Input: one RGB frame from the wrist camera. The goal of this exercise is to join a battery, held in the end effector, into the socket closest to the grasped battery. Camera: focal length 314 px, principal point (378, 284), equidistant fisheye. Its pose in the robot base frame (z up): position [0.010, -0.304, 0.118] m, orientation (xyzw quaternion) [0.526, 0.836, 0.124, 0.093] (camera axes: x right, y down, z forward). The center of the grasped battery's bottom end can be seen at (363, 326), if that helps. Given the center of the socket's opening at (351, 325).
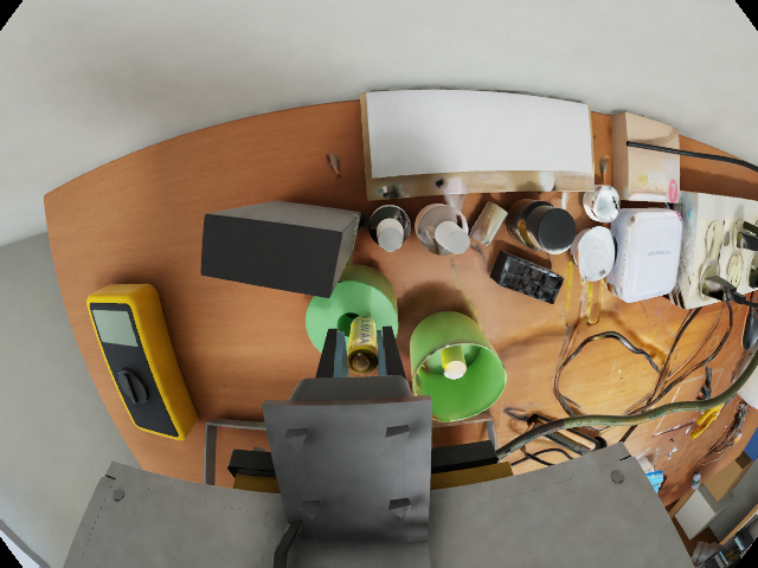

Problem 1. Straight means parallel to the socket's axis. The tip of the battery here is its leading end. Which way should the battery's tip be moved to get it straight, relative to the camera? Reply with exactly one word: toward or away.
toward
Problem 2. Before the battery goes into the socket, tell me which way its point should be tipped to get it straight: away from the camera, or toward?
Toward
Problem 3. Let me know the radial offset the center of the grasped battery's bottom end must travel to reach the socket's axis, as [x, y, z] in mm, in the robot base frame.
[4.5, -6.2, 0.0]
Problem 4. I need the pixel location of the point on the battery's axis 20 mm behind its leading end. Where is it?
(363, 340)
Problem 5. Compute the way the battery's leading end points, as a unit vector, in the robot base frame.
[0.09, -0.03, -1.00]
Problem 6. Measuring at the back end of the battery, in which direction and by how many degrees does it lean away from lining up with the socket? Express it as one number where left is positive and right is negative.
-3°
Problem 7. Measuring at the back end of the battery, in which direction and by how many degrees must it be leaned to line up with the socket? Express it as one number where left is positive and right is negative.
+3°
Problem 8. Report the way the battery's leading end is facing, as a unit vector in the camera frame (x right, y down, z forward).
[-0.04, -0.24, 0.97]
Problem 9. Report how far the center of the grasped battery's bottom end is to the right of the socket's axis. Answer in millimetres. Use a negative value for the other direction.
7.1
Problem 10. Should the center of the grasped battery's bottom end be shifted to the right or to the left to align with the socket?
Left
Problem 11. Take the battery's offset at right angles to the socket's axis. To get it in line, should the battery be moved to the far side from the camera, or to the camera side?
To the far side from the camera, 3.0 mm.
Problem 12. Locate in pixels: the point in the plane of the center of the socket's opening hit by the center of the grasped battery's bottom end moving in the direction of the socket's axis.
(363, 323)
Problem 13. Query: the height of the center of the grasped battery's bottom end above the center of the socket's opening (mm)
3.8
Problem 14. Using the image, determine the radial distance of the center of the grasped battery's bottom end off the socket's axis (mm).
7.7
